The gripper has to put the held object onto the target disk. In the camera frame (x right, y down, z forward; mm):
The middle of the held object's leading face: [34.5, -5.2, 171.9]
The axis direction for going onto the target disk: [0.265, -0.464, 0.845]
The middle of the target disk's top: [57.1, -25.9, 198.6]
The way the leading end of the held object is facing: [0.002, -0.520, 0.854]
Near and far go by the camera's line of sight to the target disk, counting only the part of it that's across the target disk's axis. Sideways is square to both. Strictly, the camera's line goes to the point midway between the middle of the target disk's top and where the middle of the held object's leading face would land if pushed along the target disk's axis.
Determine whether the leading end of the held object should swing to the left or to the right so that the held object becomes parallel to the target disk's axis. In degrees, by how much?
right, 15 degrees
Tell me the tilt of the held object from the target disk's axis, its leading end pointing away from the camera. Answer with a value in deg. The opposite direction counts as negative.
-2
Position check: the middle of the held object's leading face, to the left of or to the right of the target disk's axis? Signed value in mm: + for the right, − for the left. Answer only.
-13
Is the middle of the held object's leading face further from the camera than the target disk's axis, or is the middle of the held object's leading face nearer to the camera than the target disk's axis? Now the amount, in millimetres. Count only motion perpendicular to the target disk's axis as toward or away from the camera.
further, 5 mm
